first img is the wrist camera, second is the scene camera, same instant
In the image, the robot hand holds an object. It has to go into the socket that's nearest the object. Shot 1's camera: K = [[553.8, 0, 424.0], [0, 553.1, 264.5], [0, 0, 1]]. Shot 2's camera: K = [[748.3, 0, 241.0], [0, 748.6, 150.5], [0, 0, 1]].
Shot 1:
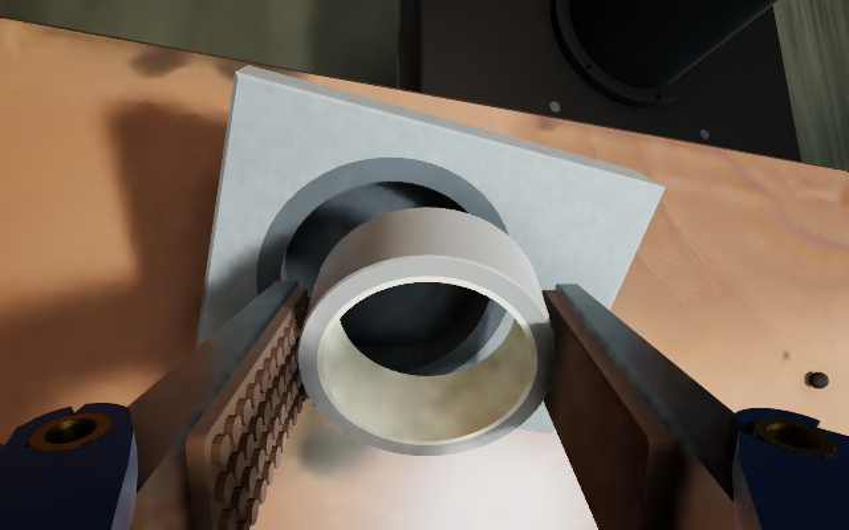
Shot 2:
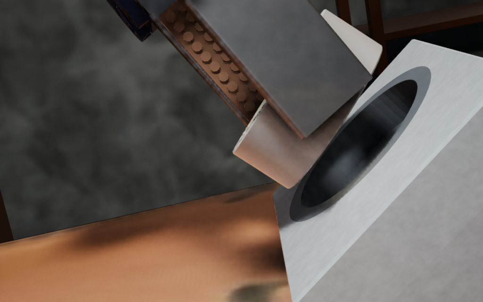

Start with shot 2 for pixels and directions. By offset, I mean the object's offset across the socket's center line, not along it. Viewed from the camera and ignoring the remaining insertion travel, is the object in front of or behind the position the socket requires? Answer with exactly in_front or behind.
in_front

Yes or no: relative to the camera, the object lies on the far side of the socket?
No

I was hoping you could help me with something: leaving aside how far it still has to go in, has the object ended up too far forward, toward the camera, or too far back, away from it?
forward

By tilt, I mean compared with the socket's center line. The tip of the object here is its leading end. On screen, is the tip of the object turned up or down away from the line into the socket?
up

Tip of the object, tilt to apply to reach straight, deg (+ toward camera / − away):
-6°

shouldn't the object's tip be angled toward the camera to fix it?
no
